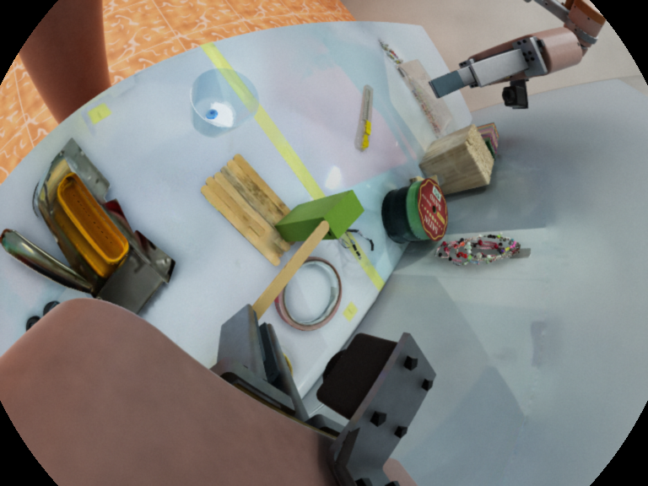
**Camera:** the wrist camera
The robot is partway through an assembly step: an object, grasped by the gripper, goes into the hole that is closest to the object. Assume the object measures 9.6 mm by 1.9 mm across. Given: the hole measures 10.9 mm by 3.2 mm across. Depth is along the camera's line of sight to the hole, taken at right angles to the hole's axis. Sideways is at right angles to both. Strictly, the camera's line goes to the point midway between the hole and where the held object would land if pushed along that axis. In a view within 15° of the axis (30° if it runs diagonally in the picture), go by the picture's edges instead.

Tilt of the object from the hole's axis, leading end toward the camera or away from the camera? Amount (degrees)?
Away, 5°
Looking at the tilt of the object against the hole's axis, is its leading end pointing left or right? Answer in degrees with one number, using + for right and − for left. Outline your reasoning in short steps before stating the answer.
Leading end at [327, 223]
50 mm back along its center line: [288, 271]
If it were straight, that would be at [282, 268]
The difference has a component of 6.7 px right
At about 1.51 px/mm, that's 6.7 / 1.51 = 4.4 mm
Its rear end leans asin(4.4 / 50) = 5° that way, so its leading end points left
Answer: -5
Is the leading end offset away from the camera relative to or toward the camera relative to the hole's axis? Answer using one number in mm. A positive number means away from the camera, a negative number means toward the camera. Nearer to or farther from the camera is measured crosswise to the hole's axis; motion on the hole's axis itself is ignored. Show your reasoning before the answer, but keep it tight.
Leading end at [327, 223], hole at [327, 230]
Gap along the axis ≈ 0.7 mm
Pushed straight in, it lands at [328, 222]
Its miss has a component of 5.9 px toward the camera
Scale that way ≈ 0.67 px/mm
Offset = 5.9 / 0.67 = 8.8 mm
Answer: -8.8
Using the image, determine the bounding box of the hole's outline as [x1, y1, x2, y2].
[322, 224, 332, 236]
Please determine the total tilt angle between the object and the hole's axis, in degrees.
7°
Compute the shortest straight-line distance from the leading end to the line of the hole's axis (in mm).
9.6 mm
